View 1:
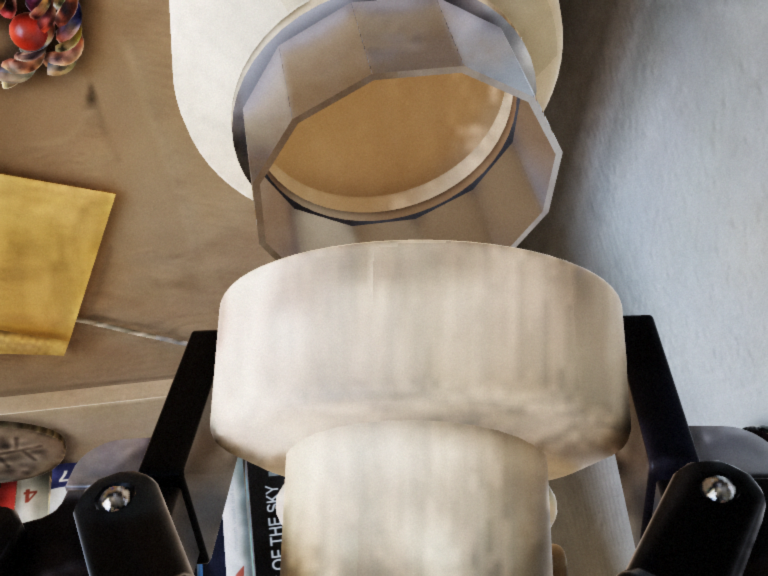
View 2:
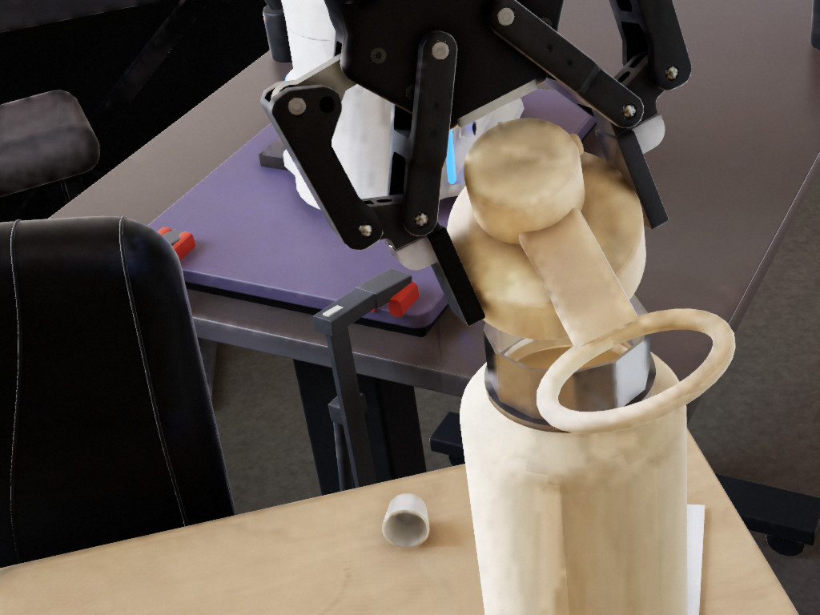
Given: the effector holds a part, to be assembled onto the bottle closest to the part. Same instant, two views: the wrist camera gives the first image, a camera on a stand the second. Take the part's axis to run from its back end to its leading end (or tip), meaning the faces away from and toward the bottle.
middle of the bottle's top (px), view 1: (408, 198)
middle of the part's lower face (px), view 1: (419, 315)
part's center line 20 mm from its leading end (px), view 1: (419, 426)
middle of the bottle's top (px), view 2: (565, 323)
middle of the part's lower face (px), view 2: (550, 259)
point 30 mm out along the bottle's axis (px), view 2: (560, 257)
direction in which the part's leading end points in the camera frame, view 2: [0.19, 0.52, 0.83]
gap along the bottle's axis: 30.3 mm
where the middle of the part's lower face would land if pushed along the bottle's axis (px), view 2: (554, 325)
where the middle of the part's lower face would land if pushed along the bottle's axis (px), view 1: (387, 201)
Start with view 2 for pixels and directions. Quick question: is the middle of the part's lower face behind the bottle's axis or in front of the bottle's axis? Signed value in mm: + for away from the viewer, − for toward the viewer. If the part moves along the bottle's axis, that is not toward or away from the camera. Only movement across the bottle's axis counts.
-1.4
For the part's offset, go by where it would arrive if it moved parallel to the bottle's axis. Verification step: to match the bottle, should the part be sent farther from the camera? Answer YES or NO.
YES
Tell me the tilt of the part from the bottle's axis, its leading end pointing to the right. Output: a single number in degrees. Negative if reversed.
3.7
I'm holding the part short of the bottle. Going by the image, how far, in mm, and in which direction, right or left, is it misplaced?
4.1 mm, left
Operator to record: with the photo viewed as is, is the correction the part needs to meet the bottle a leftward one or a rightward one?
Rightward
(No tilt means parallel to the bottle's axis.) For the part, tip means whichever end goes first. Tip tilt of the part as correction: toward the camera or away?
As correction, the tip should be tilted 23.4° toward the camera.
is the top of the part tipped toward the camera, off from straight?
yes
